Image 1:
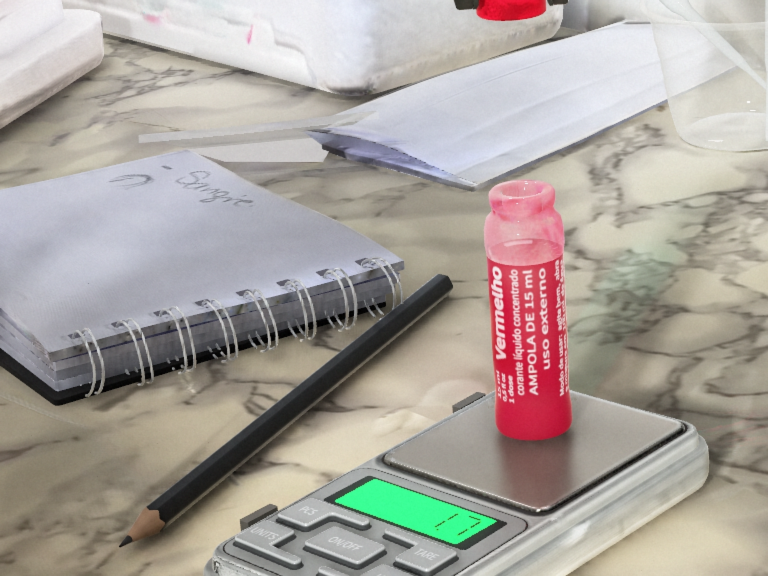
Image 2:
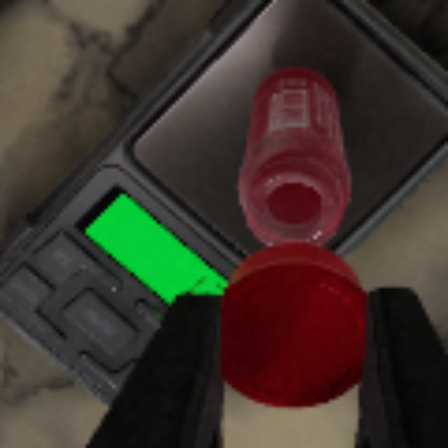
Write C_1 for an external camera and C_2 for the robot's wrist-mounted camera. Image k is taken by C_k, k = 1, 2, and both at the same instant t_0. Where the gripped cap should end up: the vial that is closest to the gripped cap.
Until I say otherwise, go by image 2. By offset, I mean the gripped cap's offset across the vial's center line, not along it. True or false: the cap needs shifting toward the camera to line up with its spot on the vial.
False

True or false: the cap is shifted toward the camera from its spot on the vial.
True
